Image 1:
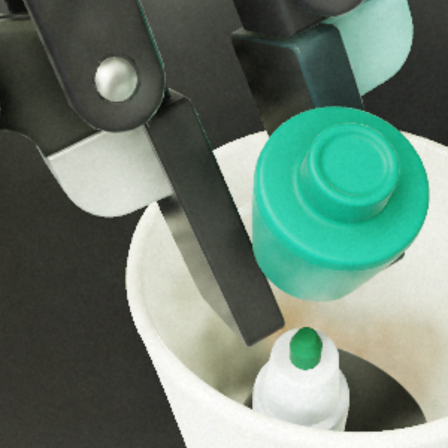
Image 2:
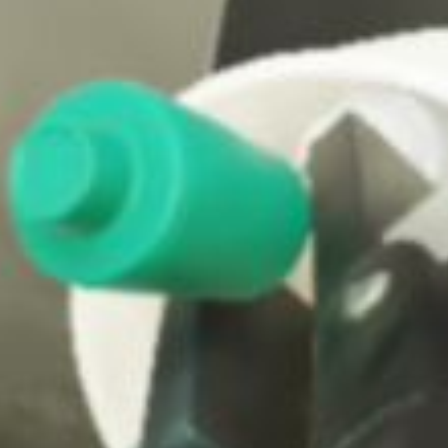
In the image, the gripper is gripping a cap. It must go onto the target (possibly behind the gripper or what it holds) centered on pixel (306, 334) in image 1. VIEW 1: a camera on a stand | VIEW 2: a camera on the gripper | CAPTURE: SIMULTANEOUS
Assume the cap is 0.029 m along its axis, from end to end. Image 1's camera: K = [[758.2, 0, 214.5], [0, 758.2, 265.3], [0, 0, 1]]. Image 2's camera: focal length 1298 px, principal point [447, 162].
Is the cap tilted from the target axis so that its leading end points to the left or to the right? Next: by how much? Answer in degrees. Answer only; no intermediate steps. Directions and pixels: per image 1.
9° left
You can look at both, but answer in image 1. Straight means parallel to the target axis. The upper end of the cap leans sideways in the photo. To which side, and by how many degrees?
Right, 9°
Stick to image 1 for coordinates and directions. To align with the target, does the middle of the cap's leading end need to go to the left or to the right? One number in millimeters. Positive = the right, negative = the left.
-1
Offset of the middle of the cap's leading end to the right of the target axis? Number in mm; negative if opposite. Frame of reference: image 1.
1
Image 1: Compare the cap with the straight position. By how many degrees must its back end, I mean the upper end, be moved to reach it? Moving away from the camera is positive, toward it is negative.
+27°
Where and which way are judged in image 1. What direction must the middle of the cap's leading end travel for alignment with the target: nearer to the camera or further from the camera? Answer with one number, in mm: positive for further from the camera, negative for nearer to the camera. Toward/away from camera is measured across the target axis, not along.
0
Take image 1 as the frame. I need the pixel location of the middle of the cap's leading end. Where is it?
[312, 245]
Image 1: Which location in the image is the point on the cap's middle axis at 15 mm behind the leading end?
[333, 211]
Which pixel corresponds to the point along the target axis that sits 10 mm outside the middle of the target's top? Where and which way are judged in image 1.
[307, 292]
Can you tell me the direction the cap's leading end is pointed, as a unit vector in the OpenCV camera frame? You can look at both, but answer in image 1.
[-0.04, 0.24, 0.97]
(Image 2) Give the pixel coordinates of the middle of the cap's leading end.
[243, 222]
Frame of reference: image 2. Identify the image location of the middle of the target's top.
[315, 170]
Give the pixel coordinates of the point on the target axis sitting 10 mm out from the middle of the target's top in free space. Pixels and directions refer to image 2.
[283, 192]
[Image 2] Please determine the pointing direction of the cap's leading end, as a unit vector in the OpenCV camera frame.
[0.44, 0.21, 0.87]
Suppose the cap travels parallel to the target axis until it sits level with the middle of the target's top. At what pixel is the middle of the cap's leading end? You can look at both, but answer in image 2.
[312, 173]
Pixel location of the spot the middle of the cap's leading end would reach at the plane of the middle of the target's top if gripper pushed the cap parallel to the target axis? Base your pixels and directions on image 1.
[309, 332]
